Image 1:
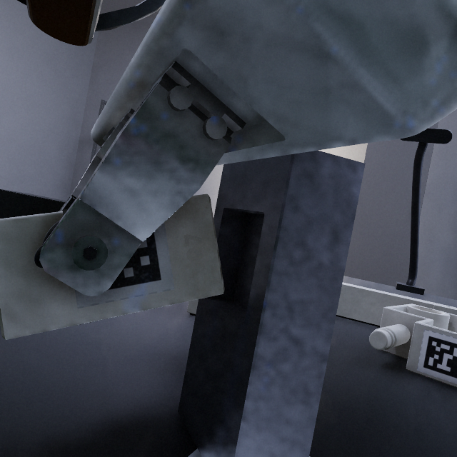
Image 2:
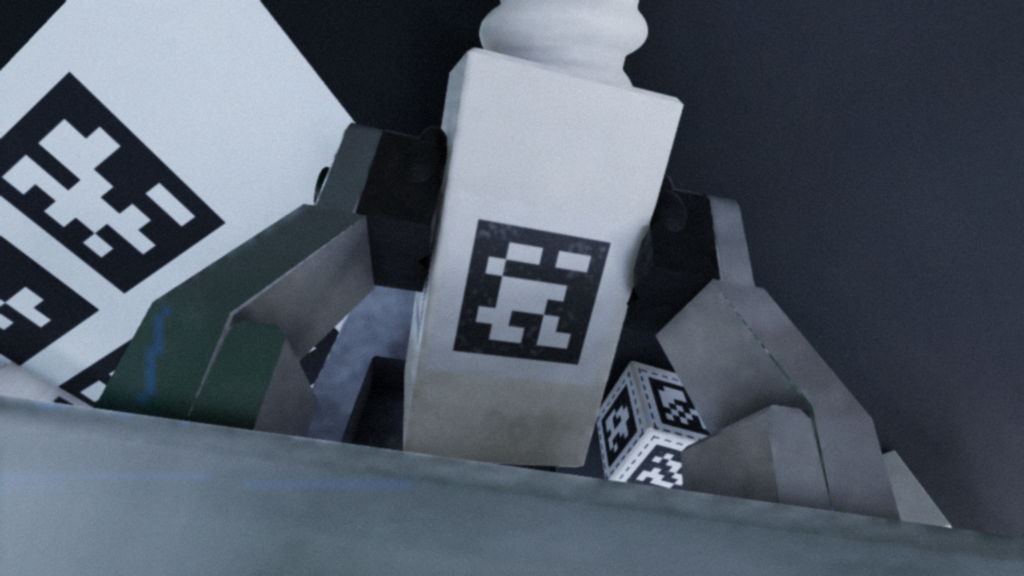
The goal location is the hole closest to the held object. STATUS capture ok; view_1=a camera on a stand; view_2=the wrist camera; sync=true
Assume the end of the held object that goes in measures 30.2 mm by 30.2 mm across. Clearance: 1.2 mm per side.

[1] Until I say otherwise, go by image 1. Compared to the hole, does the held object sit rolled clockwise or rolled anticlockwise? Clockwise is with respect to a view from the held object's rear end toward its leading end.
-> anticlockwise
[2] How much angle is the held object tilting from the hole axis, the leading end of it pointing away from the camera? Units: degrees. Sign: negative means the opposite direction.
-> -1.4
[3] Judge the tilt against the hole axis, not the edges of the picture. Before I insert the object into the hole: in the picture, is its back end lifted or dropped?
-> Dropped
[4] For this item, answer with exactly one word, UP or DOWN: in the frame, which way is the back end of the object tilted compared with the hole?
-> DOWN
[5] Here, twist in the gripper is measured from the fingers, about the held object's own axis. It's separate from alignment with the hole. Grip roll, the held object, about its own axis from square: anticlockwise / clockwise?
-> anticlockwise
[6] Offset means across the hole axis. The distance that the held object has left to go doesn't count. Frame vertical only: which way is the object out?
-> Toward the top
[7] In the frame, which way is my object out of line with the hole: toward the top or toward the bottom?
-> top
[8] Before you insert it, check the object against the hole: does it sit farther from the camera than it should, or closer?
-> Farther
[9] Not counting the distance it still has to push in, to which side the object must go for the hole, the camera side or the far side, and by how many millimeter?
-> To the camera side, 9 mm.
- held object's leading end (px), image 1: (203, 244)
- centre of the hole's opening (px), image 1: (232, 260)
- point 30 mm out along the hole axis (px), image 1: (138, 246)
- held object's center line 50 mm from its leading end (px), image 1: (37, 272)
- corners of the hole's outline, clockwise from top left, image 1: (223, 207), (265, 212), (243, 326), (206, 298)
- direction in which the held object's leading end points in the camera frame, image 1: [0.92, -0.14, 0.35]
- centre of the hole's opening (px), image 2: (435, 423)
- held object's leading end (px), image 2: (484, 415)
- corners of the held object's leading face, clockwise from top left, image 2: (404, 370), (540, 382), (584, 470), (402, 462)
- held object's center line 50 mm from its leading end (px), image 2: (540, 143)
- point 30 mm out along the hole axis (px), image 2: (456, 303)
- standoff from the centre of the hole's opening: 7 mm
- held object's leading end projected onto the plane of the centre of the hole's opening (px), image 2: (477, 440)
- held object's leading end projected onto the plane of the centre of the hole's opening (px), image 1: (224, 248)
